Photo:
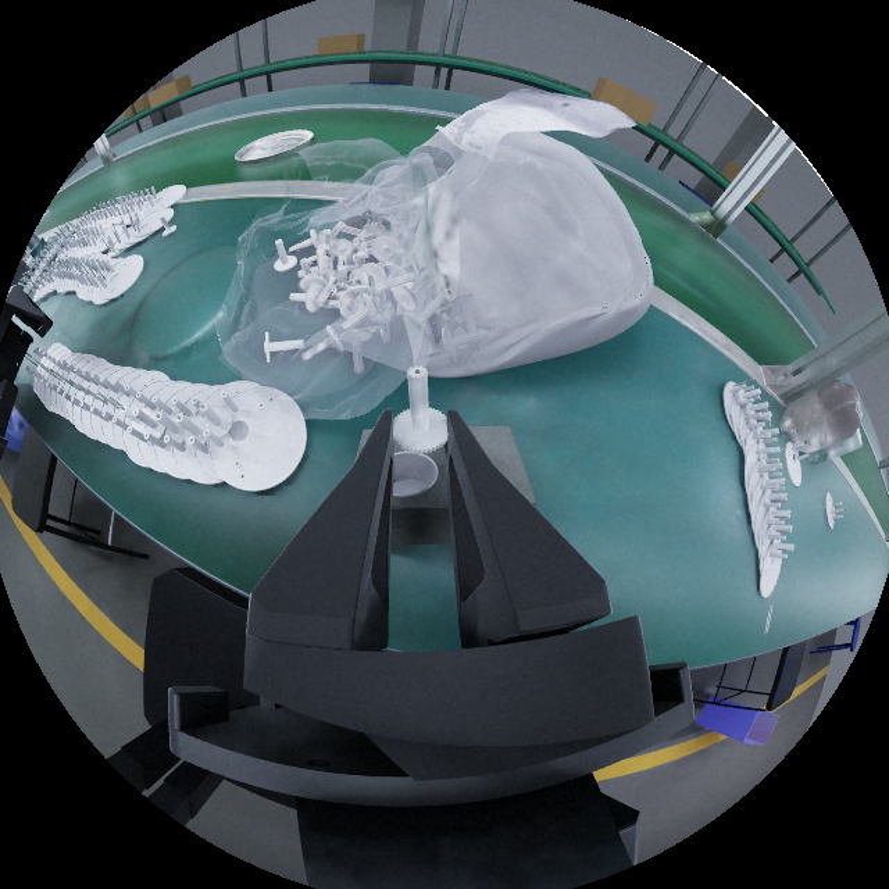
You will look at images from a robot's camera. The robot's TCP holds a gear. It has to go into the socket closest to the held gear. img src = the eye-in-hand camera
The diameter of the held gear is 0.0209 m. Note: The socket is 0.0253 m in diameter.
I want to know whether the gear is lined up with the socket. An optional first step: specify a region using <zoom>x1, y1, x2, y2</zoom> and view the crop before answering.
<zoom>320, 320, 560, 560</zoom>
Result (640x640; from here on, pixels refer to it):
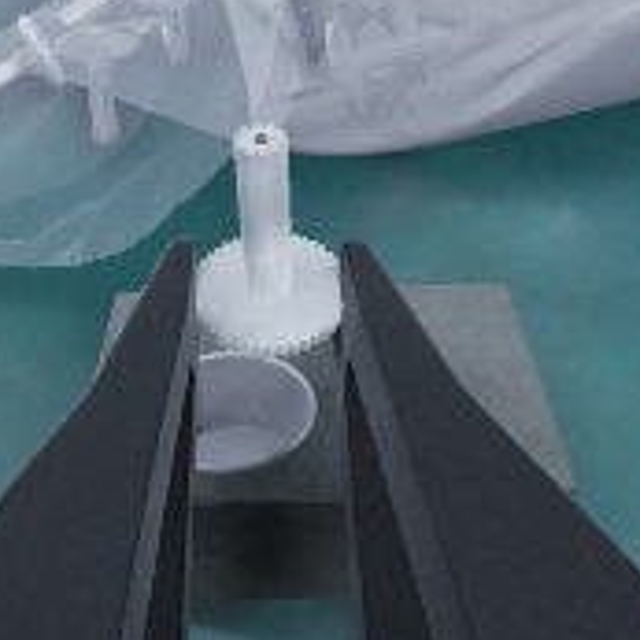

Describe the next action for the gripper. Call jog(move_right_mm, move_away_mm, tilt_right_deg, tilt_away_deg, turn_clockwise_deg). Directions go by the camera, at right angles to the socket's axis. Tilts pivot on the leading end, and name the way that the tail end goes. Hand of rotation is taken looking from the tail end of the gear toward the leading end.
jog(-7.0, 6.0, 1, 13, 0)
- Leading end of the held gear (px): (269, 302)
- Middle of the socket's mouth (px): (228, 407)
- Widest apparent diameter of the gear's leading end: 156 px
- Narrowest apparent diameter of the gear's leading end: 118 px
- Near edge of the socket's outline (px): (230, 466)
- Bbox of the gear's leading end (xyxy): [192, 246, 348, 364]
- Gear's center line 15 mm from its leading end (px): (264, 220)
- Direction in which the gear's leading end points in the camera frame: [-0.02, 0.63, 0.78]
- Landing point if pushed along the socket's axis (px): (275, 430)
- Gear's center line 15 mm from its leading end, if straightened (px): (265, 203)
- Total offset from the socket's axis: 9.2 mm
